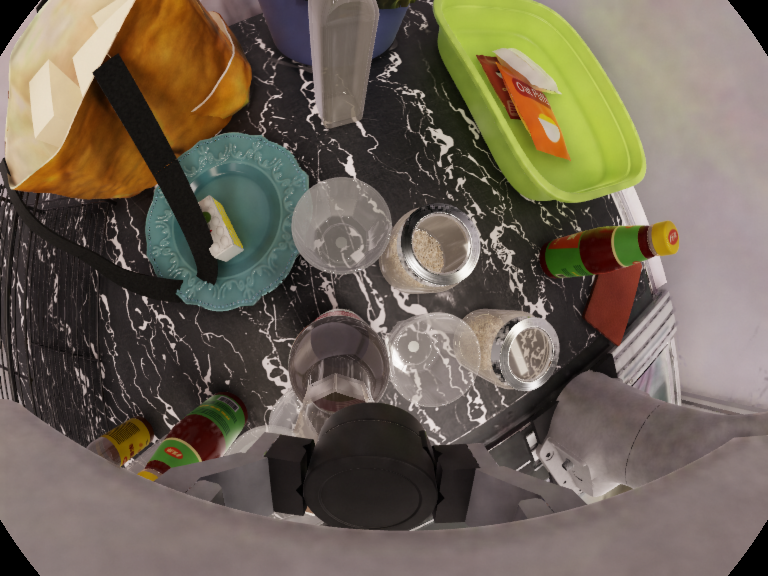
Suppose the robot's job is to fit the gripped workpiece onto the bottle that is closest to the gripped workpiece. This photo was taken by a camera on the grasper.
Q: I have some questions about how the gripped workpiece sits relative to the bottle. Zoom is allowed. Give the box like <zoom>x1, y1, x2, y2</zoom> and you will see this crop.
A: <zoom>210, 260, 490, 540</zoom>
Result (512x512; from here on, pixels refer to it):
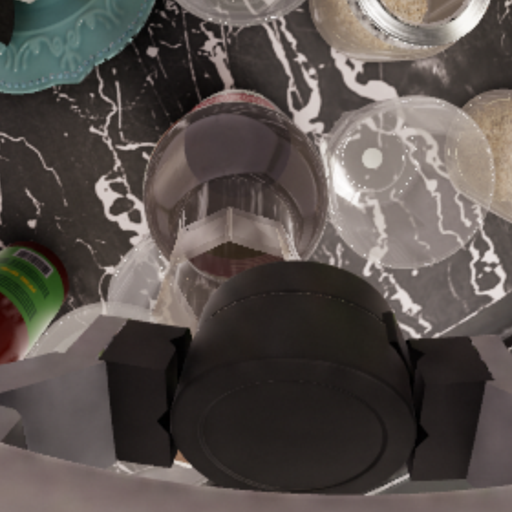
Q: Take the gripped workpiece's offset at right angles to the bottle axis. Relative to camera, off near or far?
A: Far
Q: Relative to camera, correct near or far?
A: Near
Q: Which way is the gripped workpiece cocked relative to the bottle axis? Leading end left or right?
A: Right
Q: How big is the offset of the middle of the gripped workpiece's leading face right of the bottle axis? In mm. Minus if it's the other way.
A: 10.1
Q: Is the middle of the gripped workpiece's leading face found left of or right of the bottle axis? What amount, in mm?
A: Right, 10.1 mm
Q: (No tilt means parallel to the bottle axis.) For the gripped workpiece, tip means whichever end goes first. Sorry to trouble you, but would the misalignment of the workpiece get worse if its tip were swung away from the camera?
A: No
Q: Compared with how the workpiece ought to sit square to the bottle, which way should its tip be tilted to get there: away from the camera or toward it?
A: Away from the camera
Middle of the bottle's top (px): (235, 311)
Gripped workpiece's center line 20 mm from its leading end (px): (293, 427)
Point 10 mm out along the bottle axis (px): (235, 335)
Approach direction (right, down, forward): [-0.14, 0.04, 0.99]
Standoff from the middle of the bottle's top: 7.1 mm
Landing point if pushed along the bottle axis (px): (294, 322)
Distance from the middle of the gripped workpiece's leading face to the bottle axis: 10.7 mm
